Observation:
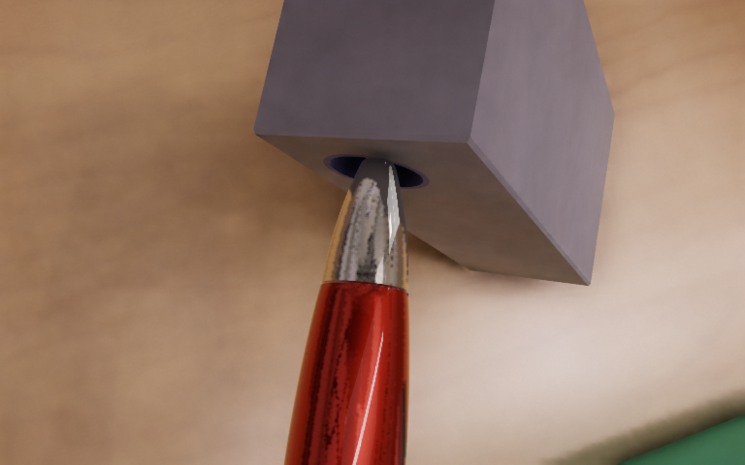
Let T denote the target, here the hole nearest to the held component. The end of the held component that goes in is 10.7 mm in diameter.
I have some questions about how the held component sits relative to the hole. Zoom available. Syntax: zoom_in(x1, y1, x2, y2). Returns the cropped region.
zoom_in(200, 45, 620, 465)
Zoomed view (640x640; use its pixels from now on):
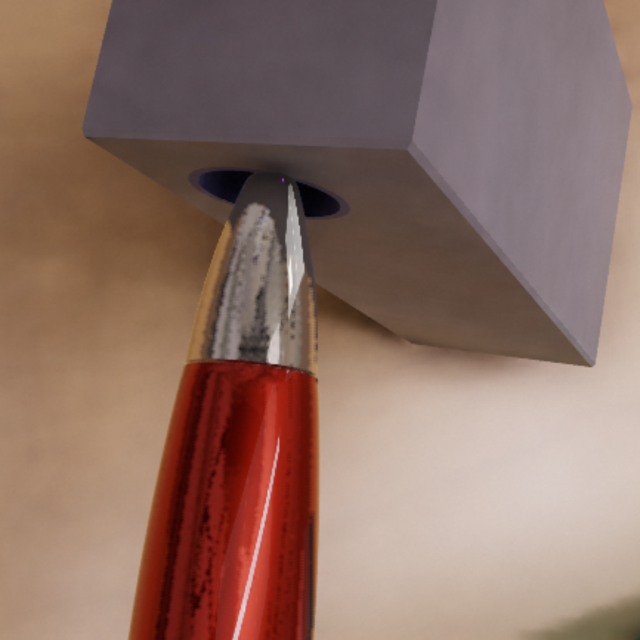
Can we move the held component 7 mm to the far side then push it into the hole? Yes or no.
No. Swing the held component's rear end 5° left and 2° to the far side, pivoting on its leading end. Then make that move, and guide it straight in.
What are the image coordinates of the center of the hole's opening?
(268, 194)
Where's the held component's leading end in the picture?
(272, 177)
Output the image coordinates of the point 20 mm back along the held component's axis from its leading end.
(245, 437)
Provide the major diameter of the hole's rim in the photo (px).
145
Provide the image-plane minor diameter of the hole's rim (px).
37
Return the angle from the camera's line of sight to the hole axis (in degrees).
75
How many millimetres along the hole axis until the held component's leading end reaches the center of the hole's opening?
1 mm
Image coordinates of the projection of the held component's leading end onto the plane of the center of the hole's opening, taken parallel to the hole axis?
(273, 171)
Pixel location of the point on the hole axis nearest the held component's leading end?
(267, 200)
